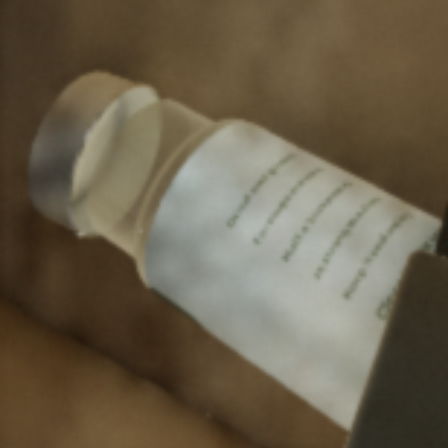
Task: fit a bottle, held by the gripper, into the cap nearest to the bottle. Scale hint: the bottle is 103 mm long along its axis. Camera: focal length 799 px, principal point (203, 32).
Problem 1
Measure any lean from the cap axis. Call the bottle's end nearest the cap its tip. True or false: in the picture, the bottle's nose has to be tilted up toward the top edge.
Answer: False
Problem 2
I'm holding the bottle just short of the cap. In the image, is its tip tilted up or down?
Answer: Up
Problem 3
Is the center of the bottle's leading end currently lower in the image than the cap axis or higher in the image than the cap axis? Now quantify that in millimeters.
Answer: 0 mm
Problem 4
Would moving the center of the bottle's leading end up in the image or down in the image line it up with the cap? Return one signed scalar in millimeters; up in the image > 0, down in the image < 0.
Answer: 0
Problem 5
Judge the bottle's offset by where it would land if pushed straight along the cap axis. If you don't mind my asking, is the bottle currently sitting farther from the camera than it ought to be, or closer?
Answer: closer
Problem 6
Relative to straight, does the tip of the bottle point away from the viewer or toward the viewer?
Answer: away
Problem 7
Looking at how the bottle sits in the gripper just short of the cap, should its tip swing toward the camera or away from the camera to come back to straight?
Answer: Its tip should swing 7° toward the camera.
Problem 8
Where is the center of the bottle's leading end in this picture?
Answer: (142, 168)
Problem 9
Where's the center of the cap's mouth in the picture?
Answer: (118, 160)
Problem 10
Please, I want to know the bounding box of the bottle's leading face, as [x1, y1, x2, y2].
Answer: [87, 99, 190, 236]
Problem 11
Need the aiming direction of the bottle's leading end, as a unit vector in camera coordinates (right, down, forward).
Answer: [-0.77, -0.35, 0.53]
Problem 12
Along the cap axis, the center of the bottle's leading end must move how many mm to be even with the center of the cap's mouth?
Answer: 9 mm
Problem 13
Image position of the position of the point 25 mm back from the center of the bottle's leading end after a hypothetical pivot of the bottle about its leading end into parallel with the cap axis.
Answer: (234, 207)
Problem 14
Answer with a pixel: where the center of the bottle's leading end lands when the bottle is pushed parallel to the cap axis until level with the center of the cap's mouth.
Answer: (110, 155)
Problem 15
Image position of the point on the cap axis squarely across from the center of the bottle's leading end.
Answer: (149, 174)
